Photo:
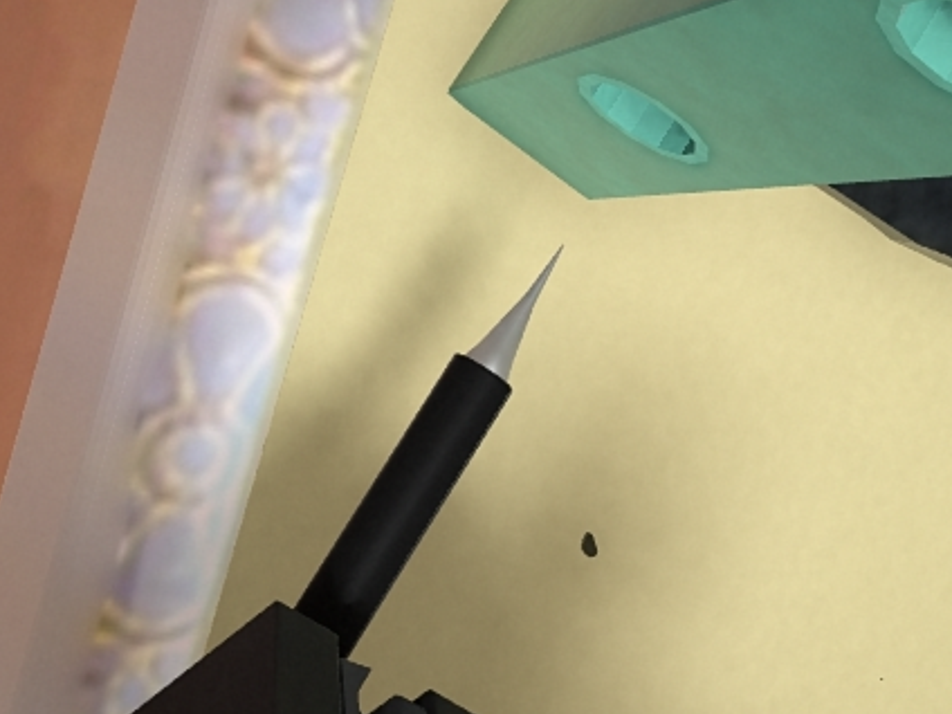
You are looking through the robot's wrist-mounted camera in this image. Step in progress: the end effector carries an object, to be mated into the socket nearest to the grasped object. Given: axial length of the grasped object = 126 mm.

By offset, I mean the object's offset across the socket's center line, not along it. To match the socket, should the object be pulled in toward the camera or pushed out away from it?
Pushed out
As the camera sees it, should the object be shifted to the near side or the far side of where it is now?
the far side
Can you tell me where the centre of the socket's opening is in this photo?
[642, 119]
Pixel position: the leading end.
[564, 244]
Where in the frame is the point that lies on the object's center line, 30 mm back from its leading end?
[390, 522]
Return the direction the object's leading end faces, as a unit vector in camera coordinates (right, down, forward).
[0.53, -0.81, 0.23]
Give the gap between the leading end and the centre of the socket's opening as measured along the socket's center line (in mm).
15.5 mm
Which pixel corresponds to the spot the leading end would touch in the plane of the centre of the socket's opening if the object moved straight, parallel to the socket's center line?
[647, 111]
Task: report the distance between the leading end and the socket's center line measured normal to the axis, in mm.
3.1 mm
